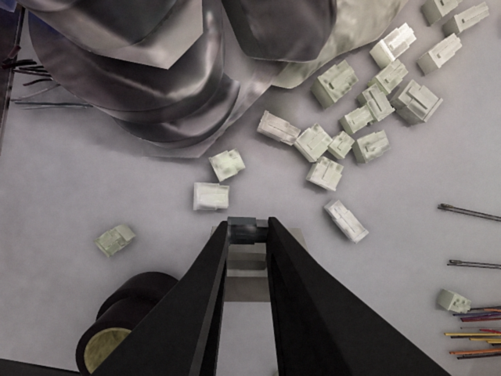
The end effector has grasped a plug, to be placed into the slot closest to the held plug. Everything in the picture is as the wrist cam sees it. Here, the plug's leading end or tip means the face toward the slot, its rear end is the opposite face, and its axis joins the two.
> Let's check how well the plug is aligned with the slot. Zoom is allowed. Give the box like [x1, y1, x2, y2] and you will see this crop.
[200, 200, 300, 300]
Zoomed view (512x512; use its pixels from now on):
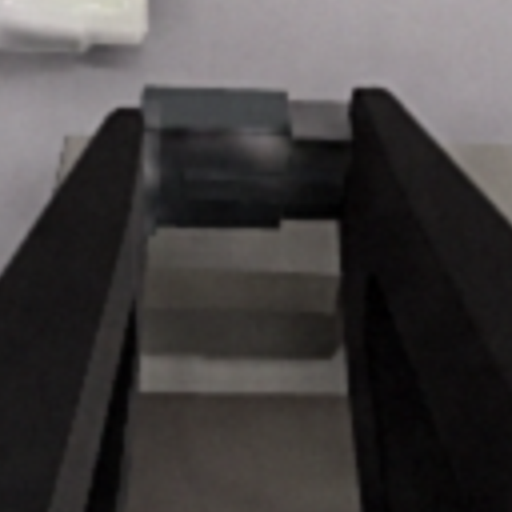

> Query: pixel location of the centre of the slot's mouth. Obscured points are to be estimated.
(237, 312)

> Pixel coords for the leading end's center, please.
(242, 211)

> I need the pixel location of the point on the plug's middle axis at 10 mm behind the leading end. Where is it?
(250, 128)

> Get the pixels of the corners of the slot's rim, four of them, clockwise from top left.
(134, 268), (340, 271), (349, 359), (123, 357)

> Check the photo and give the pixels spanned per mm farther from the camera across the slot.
9.0

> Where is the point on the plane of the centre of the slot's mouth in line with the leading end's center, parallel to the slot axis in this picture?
(236, 308)

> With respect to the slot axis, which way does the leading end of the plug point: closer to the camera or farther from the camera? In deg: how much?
closer, 7°

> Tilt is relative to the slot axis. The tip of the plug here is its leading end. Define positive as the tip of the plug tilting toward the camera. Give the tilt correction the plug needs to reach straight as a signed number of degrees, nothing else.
-7

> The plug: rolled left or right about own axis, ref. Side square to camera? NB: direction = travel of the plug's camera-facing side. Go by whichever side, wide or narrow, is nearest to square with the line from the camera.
right

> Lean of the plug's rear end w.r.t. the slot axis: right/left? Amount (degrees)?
right, 1°

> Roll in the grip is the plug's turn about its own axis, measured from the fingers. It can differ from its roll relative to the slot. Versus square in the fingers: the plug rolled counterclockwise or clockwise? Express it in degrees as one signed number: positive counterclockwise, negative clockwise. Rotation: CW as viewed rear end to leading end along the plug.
0

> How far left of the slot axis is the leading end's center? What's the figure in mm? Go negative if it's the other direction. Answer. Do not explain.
0.1

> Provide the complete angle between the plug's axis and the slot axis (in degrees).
7°
